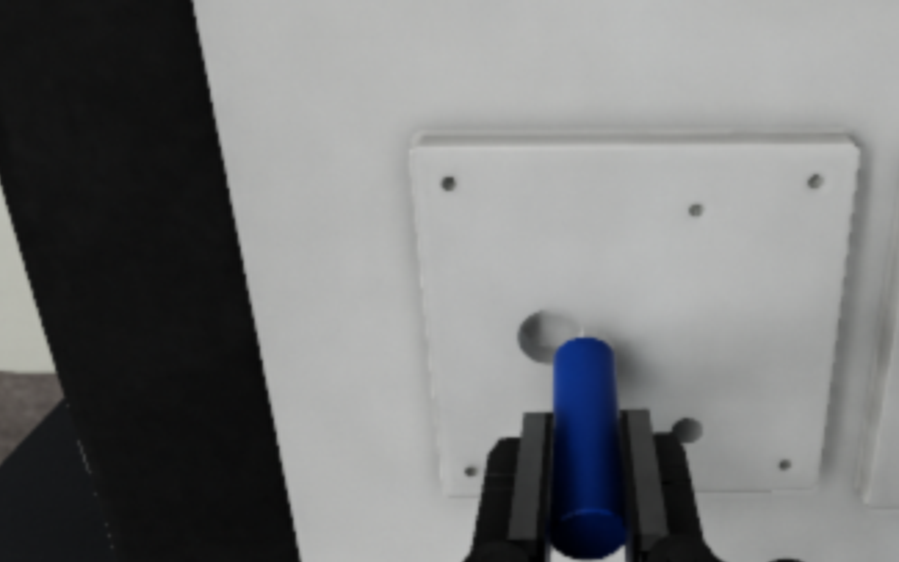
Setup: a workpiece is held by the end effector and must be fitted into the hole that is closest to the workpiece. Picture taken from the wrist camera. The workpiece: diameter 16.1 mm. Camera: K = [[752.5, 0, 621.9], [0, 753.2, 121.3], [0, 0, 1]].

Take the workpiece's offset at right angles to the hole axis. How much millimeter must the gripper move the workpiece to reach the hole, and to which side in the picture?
9.2 mm to the left
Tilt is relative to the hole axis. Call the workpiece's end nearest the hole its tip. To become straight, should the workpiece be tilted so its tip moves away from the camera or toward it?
It should be tilted so its tip moves away from the camera.
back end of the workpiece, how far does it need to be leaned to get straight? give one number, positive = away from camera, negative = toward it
-6.1°
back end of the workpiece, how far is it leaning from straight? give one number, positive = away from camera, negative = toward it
+6.1°
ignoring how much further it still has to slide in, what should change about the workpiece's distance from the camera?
make it closer
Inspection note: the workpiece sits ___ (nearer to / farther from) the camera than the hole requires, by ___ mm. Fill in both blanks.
Farther from, 2.1 mm
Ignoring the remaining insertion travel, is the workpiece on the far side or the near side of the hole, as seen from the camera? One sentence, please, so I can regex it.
It is on the far side.
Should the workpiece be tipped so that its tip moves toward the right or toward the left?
Its tip should move toward the right.
